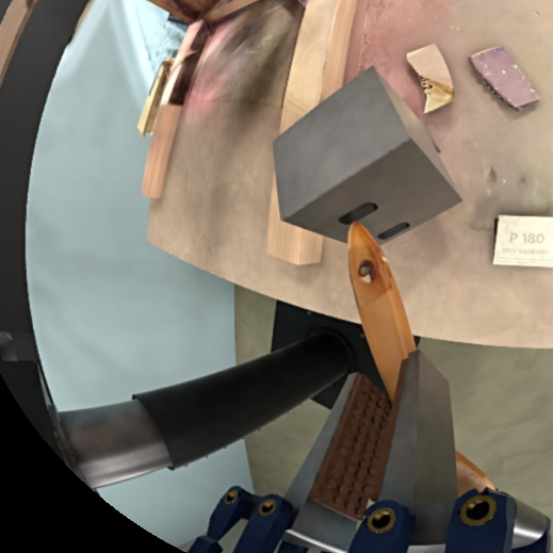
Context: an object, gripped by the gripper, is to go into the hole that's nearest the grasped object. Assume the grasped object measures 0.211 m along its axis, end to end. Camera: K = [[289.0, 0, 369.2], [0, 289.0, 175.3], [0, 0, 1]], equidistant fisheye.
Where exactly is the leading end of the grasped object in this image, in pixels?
(354, 222)
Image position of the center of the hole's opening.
(358, 214)
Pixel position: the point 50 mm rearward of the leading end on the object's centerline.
(380, 307)
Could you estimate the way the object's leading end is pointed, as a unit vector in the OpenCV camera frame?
[-0.25, -0.63, 0.73]
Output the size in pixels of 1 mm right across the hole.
1.8
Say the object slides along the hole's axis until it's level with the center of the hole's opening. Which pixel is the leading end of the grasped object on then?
(351, 211)
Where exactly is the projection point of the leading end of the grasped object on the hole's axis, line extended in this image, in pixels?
(361, 225)
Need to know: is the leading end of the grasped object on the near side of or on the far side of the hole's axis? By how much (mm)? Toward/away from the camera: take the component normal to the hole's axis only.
near side, 5.2 mm
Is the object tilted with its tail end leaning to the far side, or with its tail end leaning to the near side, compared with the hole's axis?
near side
